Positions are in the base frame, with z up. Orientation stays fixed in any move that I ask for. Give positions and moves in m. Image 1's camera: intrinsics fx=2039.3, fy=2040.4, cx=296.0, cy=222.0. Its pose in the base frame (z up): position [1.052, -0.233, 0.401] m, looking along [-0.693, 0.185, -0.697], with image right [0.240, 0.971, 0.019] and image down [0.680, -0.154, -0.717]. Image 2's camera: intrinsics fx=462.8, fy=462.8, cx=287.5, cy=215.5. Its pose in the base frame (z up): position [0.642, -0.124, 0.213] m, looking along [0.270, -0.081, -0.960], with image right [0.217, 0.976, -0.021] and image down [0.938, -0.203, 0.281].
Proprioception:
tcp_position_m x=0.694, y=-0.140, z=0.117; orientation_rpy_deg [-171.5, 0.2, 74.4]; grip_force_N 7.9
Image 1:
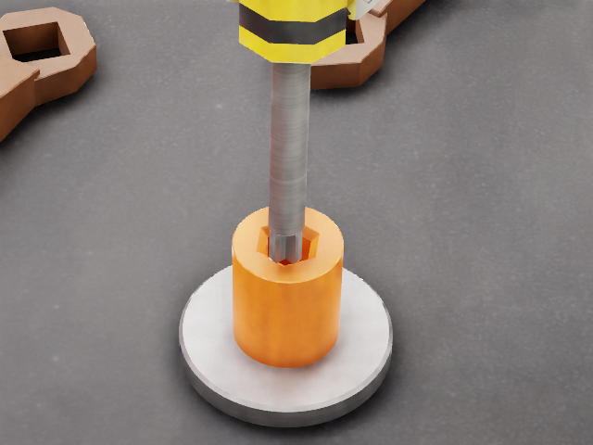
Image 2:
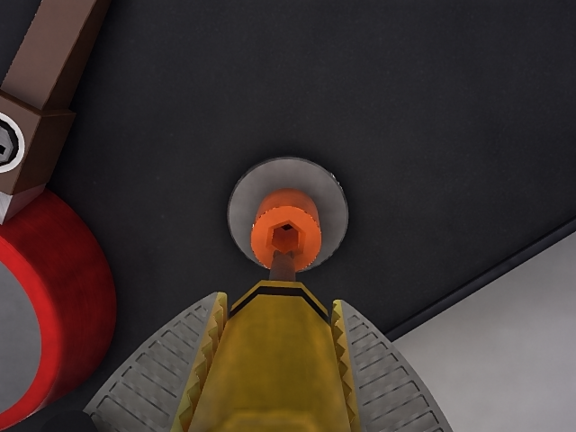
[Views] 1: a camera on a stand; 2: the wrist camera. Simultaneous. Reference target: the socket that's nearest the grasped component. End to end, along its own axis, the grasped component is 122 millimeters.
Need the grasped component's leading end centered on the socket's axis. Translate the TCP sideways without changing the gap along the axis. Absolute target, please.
x=0.687, y=-0.138, z=0.117
